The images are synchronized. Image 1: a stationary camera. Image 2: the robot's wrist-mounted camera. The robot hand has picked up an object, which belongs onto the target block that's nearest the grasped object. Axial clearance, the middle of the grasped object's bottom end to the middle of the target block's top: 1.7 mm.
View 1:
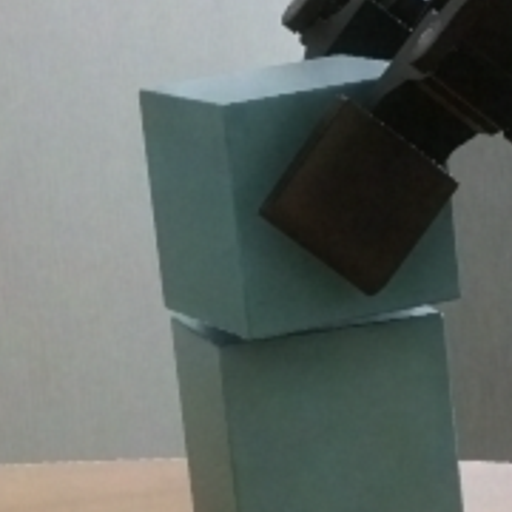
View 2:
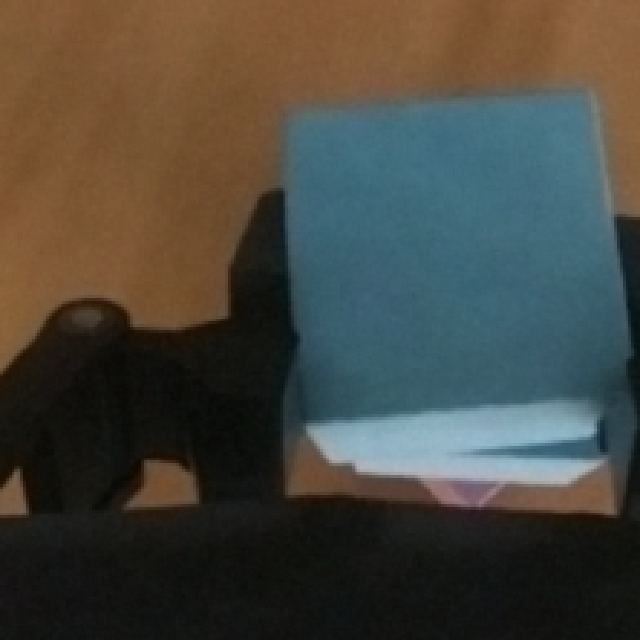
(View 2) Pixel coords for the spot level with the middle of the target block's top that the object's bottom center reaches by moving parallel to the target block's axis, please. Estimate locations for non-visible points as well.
(446, 327)

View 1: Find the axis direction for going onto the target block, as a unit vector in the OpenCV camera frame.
[0.13, 0.98, 0.18]

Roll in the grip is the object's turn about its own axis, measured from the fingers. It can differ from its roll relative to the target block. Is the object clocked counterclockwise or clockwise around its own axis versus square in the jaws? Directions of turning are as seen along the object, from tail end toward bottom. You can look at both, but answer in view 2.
counterclockwise

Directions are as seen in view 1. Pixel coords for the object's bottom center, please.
(309, 304)

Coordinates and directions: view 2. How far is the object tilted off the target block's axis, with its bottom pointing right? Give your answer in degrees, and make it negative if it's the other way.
2

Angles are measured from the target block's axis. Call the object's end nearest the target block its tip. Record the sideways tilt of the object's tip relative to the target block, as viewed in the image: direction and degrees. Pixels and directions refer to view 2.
Right, 2°

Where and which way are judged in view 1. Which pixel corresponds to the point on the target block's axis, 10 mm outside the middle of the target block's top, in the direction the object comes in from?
(293, 239)

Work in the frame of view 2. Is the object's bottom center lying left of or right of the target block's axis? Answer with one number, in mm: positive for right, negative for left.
-4.3

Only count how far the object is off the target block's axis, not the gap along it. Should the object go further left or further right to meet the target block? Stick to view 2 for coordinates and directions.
right

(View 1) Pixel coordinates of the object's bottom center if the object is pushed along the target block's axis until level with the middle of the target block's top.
(311, 317)

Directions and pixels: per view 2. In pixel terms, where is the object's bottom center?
(447, 323)

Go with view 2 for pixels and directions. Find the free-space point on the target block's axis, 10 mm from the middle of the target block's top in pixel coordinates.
(490, 308)

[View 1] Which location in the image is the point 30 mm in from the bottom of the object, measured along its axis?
(284, 78)

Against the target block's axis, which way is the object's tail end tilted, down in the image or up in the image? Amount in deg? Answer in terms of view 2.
0°

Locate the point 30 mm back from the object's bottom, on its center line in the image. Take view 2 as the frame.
(453, 247)

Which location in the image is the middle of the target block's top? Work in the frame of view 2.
(483, 328)

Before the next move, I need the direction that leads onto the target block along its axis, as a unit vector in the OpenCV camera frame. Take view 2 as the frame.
[-0.11, 0.31, 0.95]

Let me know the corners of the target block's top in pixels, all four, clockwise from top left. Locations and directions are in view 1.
(167, 315), (380, 282), (445, 310), (218, 346)

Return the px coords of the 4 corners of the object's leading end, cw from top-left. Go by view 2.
(309, 212), (558, 190), (592, 437), (328, 464)

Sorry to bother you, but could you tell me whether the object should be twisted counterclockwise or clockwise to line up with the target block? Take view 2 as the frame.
Clockwise

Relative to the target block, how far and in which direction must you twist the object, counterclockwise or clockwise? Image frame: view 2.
Twist it 9° clockwise.

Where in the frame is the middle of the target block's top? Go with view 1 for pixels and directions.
(302, 313)
